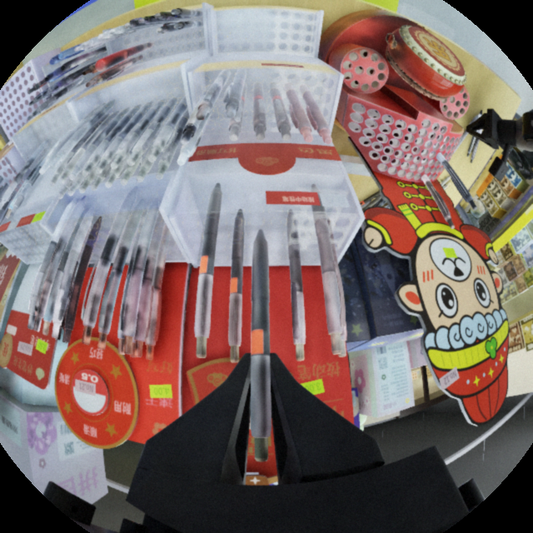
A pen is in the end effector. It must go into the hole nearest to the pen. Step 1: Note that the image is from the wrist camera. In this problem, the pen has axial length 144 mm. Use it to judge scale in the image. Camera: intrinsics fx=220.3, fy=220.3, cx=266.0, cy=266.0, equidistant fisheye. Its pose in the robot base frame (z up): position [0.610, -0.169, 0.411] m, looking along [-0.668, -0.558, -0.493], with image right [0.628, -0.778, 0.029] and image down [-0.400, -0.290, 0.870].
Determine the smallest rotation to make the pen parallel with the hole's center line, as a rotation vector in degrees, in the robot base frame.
[5, -5, 0]
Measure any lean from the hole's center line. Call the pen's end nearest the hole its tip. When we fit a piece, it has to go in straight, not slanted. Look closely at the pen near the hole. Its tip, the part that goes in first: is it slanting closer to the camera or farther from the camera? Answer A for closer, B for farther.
B
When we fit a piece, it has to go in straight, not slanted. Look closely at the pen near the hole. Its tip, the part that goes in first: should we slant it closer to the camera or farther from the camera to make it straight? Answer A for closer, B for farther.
A
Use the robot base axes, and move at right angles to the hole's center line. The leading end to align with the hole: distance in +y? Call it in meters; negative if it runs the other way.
+0.0015
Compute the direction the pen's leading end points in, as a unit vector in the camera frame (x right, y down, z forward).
[-0.01, -0.80, 0.59]
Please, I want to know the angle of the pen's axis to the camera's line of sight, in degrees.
44.1°
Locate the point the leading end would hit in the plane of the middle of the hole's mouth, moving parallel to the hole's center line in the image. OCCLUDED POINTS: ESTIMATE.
[260, 220]
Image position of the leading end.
[260, 230]
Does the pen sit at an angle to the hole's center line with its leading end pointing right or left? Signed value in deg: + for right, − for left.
+1.0
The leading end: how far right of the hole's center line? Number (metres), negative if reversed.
+0.0031
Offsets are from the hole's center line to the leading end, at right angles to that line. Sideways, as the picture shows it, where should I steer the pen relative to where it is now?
Further left
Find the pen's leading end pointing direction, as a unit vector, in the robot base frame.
[-0.08, -0.09, -0.99]
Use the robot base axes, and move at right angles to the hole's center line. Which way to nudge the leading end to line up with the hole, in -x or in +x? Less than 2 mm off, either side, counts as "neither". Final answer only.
-x
